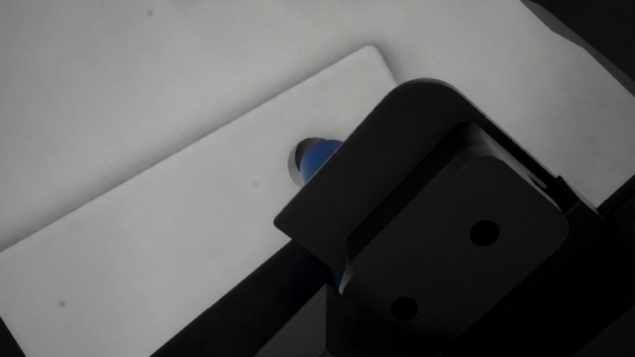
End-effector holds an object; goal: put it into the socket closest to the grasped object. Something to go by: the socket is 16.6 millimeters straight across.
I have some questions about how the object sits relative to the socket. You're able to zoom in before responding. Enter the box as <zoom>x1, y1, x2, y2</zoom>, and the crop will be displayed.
<zoom>260, 70, 420, 230</zoom>
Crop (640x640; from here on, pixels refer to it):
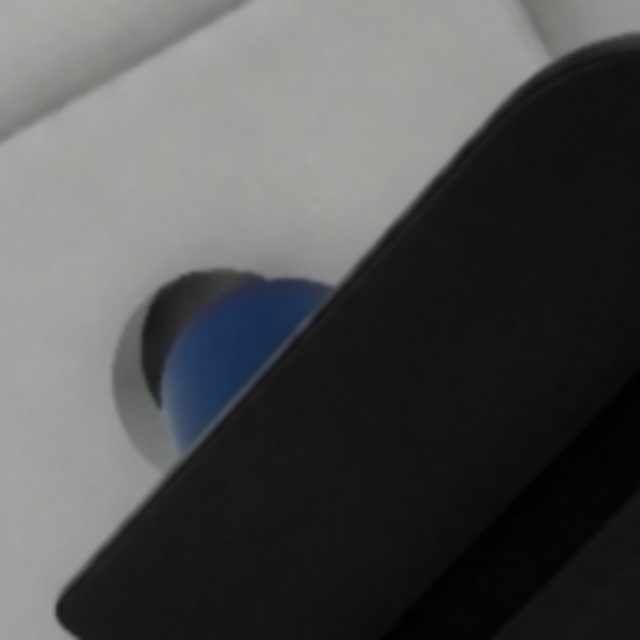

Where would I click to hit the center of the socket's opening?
[224, 381]

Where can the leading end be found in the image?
[273, 377]

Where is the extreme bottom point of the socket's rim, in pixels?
[225, 492]

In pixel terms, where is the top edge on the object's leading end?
[282, 274]

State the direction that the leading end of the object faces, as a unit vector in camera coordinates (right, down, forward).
[-0.19, -0.51, 0.84]

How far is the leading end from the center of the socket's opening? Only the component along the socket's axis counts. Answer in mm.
Can't tell exactly from nearly end-on: about 9 to 29 mm. A look from the side would settle it.

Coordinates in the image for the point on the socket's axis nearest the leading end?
[205, 413]

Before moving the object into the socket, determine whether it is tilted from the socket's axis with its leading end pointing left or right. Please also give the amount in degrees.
16.7 degrees left

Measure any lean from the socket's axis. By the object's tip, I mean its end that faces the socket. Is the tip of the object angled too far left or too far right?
Too far left

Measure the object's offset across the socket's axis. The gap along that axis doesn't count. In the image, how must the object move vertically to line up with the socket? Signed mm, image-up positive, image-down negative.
-3 mm

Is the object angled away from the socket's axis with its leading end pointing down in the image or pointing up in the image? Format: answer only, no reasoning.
Up
